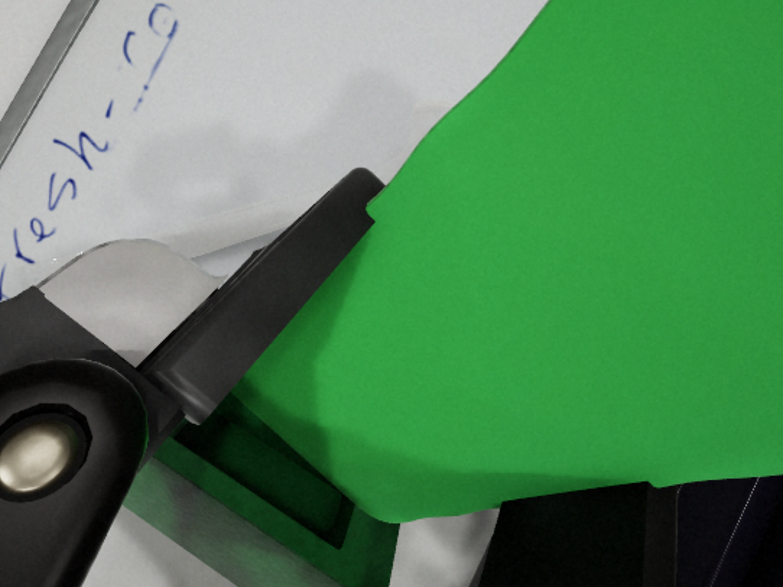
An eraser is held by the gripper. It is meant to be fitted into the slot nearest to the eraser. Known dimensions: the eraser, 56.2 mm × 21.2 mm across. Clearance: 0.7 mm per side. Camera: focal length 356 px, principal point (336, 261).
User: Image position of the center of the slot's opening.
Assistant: (269, 452)

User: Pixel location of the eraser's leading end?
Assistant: (314, 416)

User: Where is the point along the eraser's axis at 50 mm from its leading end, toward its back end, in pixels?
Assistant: (458, 339)

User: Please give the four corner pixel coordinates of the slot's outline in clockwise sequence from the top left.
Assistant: (213, 374), (365, 471), (341, 552), (160, 430)

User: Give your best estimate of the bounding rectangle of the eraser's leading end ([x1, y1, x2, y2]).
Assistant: [217, 328, 394, 520]

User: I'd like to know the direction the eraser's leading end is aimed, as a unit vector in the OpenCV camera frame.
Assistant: [-0.54, 0.55, 0.64]

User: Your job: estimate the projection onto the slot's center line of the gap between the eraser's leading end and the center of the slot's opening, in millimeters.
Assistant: 22.5 mm

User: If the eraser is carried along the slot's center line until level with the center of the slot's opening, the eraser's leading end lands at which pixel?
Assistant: (288, 457)

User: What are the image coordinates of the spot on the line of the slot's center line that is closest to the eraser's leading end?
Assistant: (293, 411)

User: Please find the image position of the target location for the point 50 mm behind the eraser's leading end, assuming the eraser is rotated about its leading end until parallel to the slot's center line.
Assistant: (406, 276)

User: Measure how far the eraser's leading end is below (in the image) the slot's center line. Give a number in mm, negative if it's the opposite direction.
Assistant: +0.2

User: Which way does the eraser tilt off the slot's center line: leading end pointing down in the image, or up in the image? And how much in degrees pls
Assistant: Up, 12°

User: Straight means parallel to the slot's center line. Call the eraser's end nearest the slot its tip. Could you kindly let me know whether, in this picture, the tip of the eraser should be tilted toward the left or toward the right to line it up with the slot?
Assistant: The tip should be tilted toward the right.

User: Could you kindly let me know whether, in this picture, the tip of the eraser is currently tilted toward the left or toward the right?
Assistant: The tip is tilted toward the left.

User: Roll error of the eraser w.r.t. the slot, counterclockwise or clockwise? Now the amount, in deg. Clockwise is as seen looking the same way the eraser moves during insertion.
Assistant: Clockwise, 1°

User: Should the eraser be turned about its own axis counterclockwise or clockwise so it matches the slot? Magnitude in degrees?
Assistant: Counterclockwise, 1°
